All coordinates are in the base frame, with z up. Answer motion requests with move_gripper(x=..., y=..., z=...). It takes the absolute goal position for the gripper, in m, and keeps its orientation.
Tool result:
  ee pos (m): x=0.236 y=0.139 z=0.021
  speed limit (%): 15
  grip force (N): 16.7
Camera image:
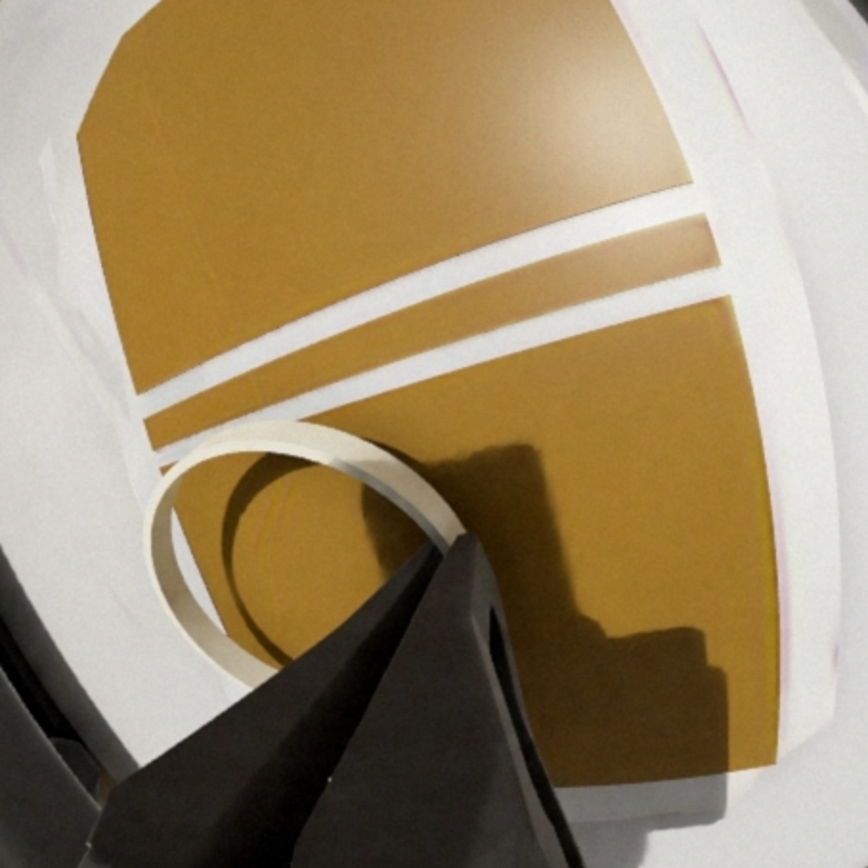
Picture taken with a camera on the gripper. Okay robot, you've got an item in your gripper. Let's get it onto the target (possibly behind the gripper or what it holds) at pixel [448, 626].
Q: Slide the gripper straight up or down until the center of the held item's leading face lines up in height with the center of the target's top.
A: move_gripper(x=0.236, y=0.139, z=0.007)
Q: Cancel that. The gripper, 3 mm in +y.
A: move_gripper(x=0.236, y=0.142, z=0.021)
